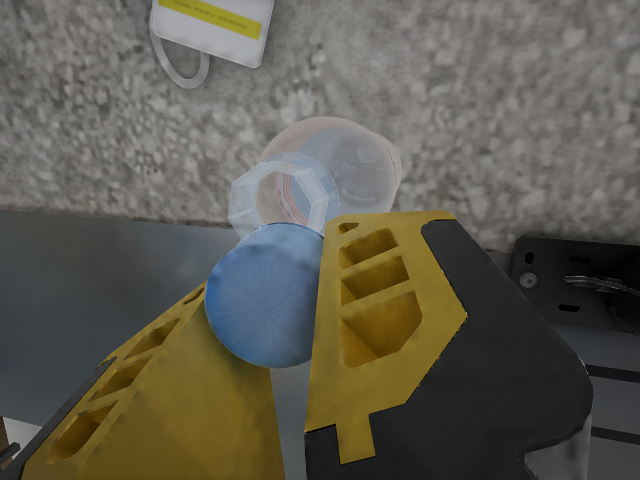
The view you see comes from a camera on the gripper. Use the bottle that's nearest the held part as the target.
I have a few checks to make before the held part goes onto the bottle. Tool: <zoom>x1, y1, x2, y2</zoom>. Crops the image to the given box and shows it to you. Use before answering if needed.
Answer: <zoom>100, 110, 430, 440</zoom>
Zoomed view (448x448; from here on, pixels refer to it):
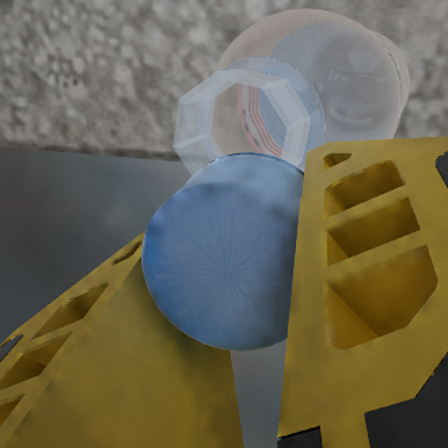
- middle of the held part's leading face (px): [255, 228]
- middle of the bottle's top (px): [231, 137]
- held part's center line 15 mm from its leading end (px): [233, 263]
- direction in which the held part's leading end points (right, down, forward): [0.16, -0.29, 0.94]
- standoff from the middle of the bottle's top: 4 mm
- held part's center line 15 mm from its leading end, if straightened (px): [227, 258]
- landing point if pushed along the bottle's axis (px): [261, 222]
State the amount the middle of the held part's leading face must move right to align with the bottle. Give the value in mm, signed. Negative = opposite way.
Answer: -6
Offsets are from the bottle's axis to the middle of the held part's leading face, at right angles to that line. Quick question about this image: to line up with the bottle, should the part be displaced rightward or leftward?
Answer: It should be displaced leftward.
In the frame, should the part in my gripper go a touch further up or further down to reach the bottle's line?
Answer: up
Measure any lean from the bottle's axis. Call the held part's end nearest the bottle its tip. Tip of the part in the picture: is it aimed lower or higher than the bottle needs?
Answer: higher
